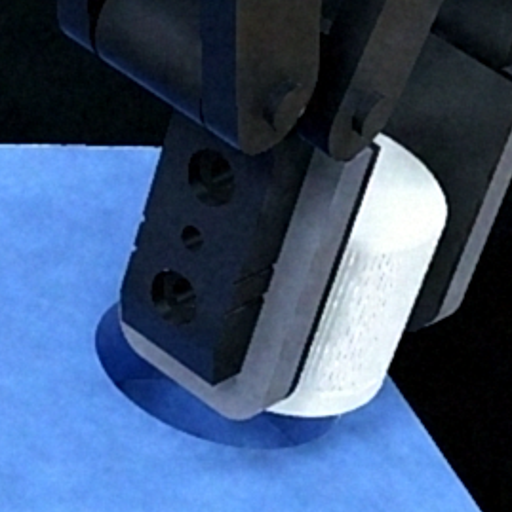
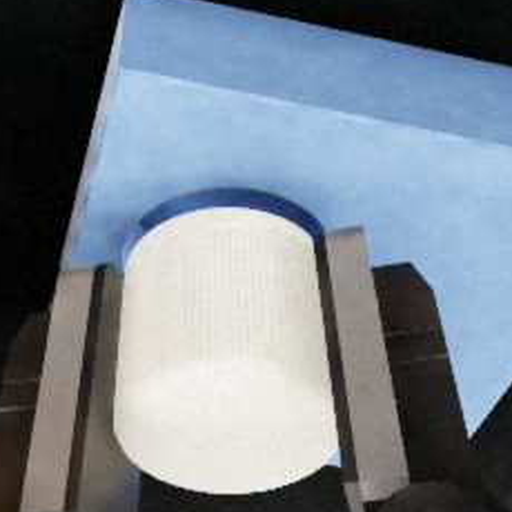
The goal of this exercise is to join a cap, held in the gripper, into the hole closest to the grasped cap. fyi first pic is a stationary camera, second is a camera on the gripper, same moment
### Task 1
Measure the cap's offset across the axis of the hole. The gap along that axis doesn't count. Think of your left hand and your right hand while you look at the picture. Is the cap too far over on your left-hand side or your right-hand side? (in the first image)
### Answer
It's too far over on the right-hand side.

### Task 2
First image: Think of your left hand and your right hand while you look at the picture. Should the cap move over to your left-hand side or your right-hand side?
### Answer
It should move over to the left-hand side.

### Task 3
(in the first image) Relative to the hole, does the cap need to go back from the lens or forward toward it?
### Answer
Back from the lens, 3.5 mm.
